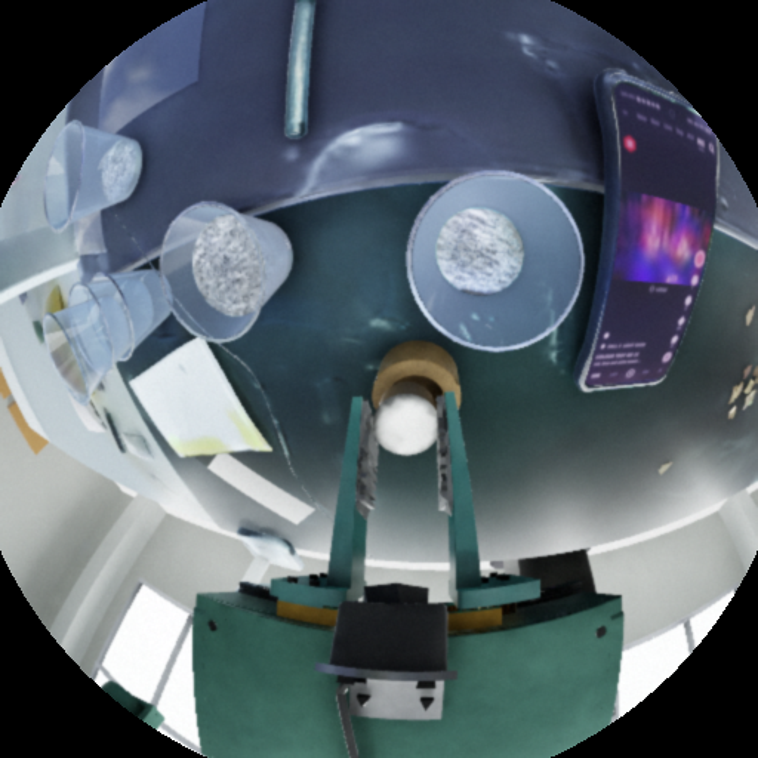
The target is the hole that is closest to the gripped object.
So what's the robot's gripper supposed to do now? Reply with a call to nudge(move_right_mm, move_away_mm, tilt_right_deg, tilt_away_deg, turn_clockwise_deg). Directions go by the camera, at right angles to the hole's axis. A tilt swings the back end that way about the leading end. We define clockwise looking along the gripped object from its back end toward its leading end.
nudge(4.1, -1.7, -2, 12, 0)
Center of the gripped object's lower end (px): x=407, y=407
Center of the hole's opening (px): x=416, y=400
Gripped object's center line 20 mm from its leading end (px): x=406, y=425
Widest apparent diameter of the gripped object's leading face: 55 px
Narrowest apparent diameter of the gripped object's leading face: 50 px
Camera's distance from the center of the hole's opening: 14.8 cm
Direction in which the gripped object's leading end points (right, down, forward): [0.12, -0.31, 0.94]
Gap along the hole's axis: 4.5 mm
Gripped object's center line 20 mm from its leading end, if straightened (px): x=403, y=433
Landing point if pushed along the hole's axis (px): x=408, y=402
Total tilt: 12 degrees
